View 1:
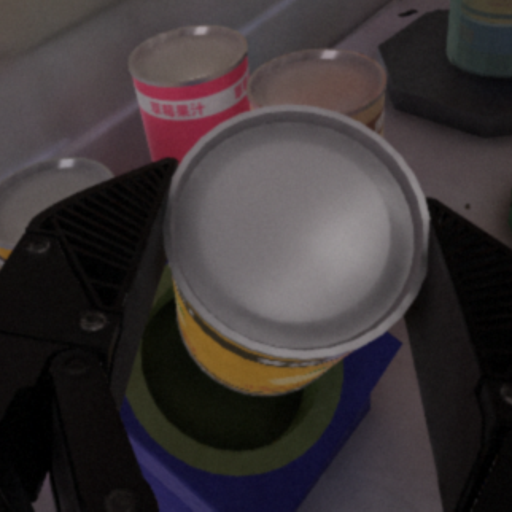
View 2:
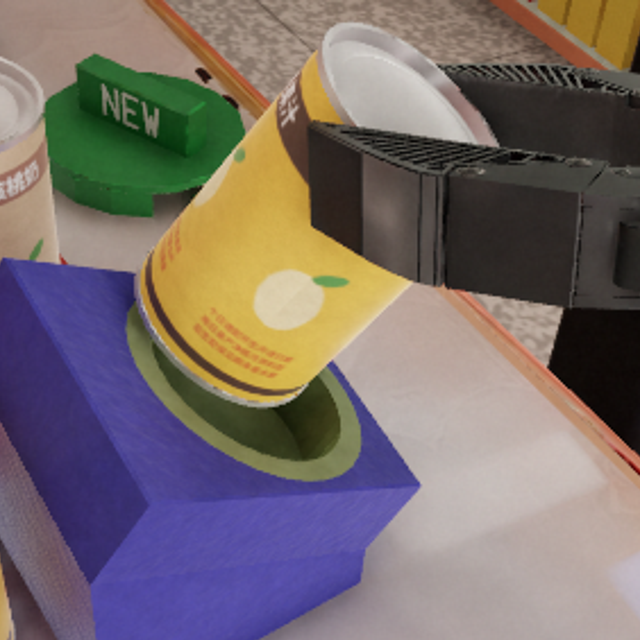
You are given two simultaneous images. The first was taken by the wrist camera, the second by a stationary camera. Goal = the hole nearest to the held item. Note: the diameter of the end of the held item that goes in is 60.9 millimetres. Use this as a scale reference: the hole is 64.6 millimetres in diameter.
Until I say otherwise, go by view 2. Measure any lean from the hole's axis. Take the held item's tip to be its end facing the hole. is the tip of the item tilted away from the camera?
yes
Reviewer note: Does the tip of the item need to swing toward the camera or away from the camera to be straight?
The tip needs to swing 9° toward the camera.
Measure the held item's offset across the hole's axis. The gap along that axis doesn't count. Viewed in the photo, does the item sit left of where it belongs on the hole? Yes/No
Yes
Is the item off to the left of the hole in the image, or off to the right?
It's off to the left.
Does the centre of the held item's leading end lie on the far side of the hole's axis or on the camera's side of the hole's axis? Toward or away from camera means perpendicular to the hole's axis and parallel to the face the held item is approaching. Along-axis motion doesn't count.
Far side
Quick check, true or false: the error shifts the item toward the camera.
False
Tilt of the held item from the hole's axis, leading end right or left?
Left
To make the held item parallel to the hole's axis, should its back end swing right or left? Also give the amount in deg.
6° left
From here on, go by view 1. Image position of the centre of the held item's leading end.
(262, 307)
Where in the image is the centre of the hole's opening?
(232, 353)
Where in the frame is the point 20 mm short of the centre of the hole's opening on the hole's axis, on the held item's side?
(244, 338)
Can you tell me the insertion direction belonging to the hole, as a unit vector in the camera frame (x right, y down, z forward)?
[-0.13, 0.45, 0.88]
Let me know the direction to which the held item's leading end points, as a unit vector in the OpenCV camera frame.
[0.02, 0.36, 0.93]
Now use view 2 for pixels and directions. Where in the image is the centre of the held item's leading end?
(226, 322)
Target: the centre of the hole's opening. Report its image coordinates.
(249, 379)
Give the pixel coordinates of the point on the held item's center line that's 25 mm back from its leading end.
(272, 272)
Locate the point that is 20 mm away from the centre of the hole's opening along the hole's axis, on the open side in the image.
(285, 332)
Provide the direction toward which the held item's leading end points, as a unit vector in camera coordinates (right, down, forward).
[-0.64, 0.52, 0.56]
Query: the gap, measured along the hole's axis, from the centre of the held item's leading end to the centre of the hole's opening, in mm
6
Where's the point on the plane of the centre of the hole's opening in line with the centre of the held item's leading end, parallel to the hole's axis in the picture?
(216, 336)
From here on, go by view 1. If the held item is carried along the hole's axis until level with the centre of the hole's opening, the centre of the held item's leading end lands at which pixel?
(258, 312)
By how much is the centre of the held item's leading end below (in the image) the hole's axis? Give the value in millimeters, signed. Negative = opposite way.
-15
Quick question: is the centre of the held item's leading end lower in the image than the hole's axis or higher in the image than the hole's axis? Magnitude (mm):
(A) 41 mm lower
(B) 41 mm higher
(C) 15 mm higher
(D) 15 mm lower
C
